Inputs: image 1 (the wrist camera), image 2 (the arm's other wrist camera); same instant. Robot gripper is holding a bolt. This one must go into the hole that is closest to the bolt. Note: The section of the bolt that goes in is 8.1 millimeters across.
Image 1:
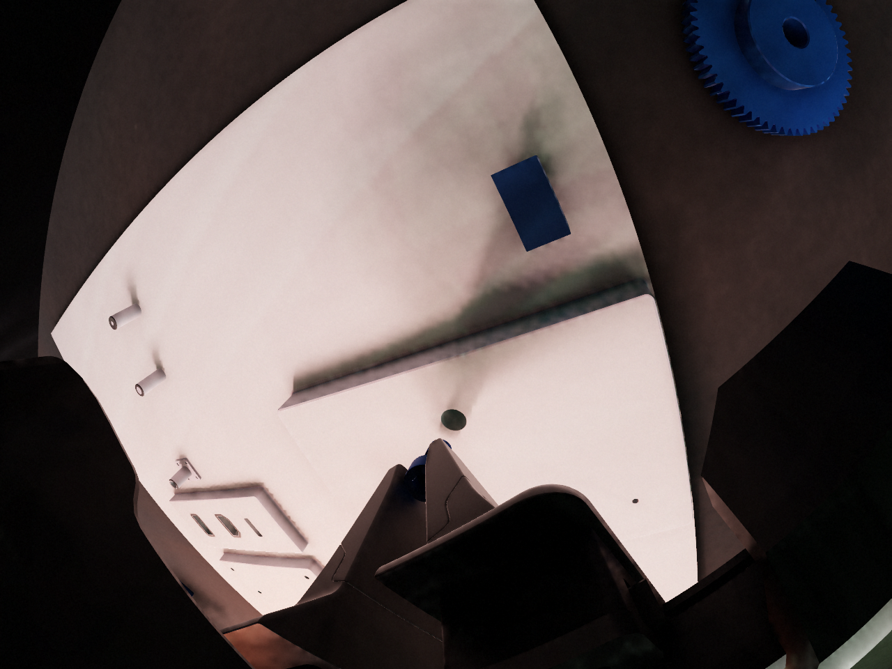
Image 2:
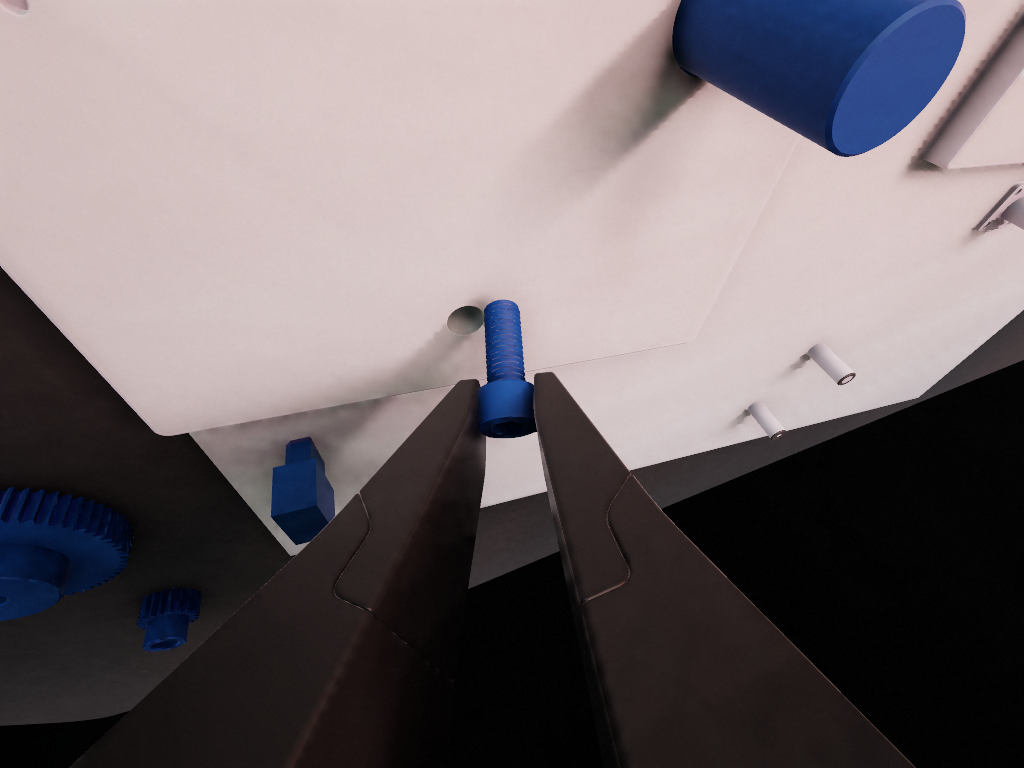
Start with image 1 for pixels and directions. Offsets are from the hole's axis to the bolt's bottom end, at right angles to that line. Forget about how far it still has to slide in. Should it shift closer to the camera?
Yes
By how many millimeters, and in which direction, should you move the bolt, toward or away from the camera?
9.8 mm toward the camera
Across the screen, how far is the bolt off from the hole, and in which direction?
0.7 mm to the left
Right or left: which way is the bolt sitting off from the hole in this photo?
left
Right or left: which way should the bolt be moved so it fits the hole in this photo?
right
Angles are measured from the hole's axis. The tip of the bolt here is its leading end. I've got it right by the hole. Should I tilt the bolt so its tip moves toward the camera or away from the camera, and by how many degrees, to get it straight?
Tip toward the camera, 19°
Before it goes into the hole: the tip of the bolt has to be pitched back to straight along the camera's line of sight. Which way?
Toward the lens
